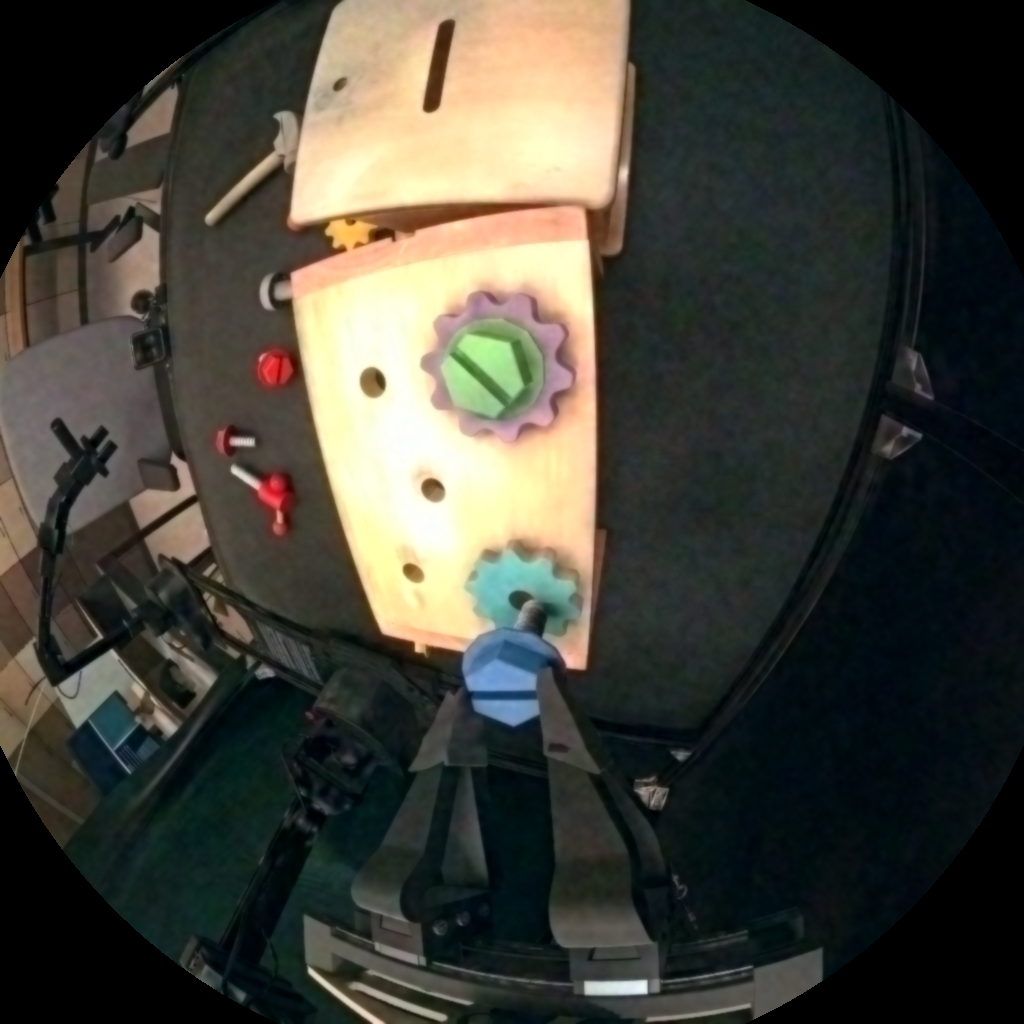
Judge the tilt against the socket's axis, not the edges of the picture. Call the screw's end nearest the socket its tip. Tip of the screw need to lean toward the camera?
Yes
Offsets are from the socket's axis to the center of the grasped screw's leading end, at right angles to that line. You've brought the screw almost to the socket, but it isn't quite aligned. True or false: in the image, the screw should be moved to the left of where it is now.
True
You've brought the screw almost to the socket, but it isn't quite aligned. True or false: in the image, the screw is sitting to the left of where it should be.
False
